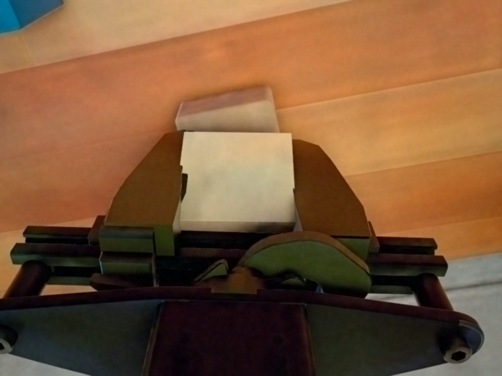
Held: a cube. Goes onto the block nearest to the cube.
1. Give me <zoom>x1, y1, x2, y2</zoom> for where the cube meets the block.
<zoom>100, 60, 340, 300</zoom>
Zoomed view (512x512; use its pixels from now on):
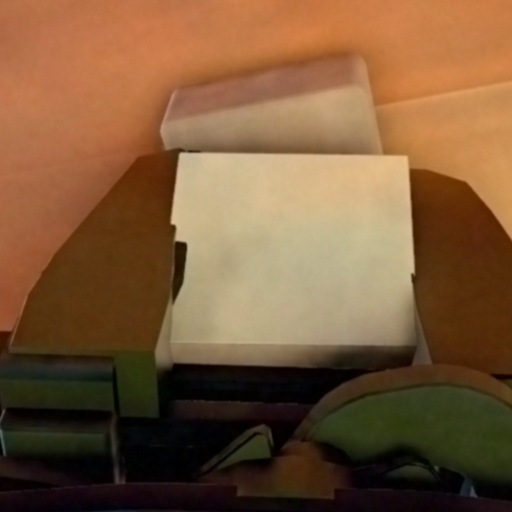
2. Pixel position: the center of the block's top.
[282, 195]
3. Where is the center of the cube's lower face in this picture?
[295, 222]
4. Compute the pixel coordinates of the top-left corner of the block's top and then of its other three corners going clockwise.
[154, 124], [366, 83], [400, 260], [210, 293]
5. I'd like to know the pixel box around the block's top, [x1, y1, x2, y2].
[154, 83, 400, 293]
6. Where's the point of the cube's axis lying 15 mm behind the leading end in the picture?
[292, 311]
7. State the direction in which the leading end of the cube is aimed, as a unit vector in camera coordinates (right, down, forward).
[0.01, -0.82, 0.58]
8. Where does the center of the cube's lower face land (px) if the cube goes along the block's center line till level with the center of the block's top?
[296, 197]
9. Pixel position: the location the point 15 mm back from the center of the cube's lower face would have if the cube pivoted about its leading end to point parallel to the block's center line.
[291, 281]
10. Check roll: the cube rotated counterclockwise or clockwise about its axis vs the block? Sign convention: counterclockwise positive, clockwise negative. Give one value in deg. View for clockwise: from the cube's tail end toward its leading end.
-13
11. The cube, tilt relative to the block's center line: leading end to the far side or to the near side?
near side
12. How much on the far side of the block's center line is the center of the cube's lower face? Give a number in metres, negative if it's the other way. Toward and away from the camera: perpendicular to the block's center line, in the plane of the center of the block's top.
0.0001
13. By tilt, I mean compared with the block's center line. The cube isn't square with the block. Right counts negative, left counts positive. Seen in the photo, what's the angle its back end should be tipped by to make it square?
2°
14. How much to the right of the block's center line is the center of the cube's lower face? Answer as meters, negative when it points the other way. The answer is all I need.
0.0020
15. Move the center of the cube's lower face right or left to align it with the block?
left
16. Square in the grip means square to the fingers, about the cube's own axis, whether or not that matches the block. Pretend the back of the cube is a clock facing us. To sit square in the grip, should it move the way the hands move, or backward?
It should move the way the hands move, 2°.
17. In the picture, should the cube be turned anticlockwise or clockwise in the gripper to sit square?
clockwise
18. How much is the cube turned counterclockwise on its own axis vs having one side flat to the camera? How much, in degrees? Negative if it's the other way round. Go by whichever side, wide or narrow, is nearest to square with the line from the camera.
2
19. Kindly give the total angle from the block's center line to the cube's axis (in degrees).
21°
